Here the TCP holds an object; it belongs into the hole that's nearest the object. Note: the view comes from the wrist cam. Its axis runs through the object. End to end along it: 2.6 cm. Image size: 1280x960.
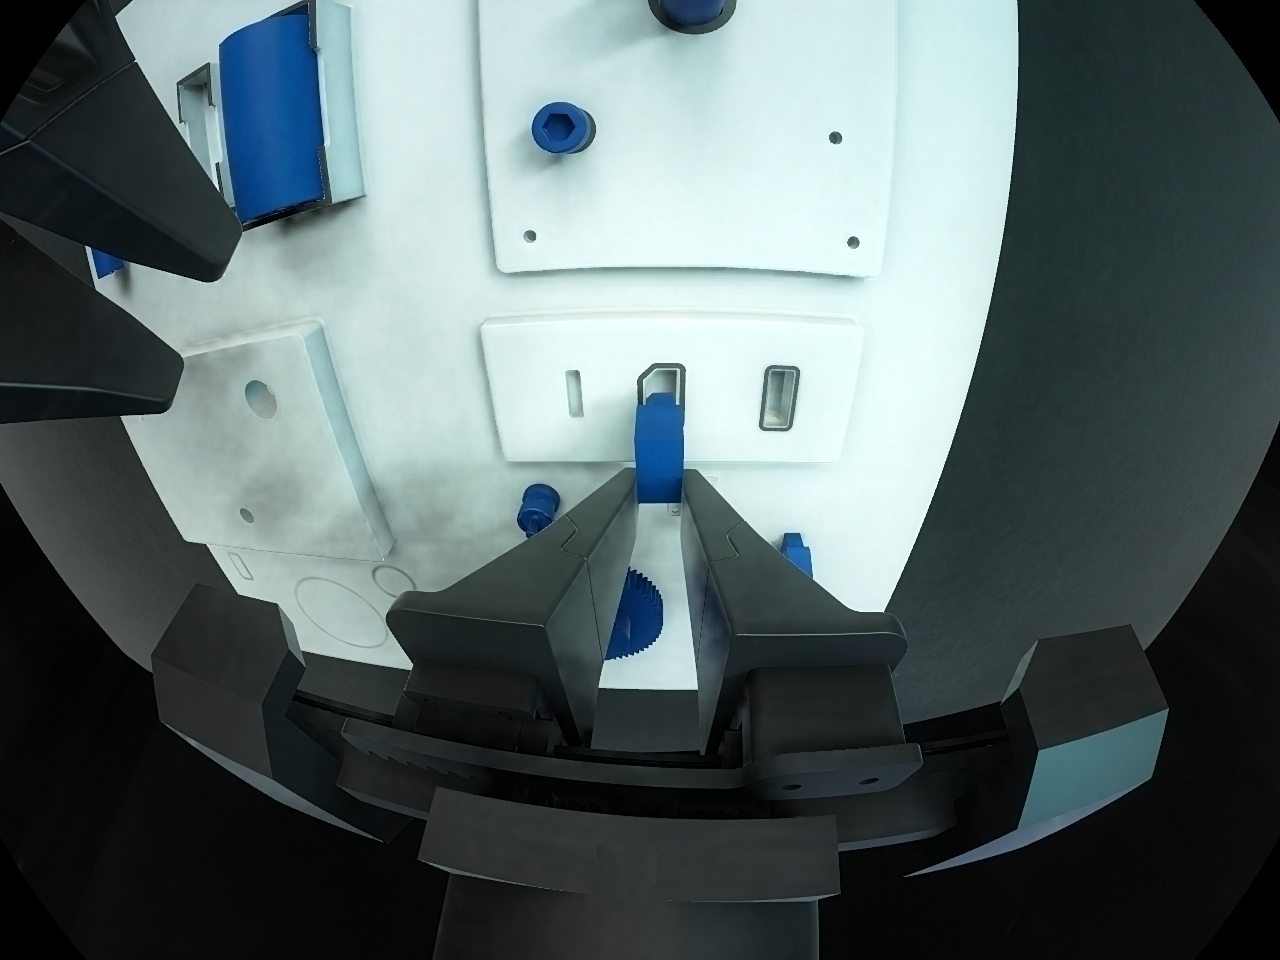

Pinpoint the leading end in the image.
(660, 416)
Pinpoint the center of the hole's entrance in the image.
(661, 397)
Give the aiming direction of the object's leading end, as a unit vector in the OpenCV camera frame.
[0.03, -0.65, 0.76]
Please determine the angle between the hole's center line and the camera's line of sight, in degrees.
27
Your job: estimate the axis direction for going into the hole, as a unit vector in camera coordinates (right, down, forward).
[0.04, -0.59, 0.81]
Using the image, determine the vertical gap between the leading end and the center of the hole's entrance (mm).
8.8
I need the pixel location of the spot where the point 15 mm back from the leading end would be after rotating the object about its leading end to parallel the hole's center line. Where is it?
(659, 443)
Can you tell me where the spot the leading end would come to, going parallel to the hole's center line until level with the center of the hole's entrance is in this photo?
(660, 403)
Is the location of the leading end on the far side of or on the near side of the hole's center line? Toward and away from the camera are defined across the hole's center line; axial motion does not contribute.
far side
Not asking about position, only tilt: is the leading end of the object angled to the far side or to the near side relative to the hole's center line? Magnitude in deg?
4° to the near side
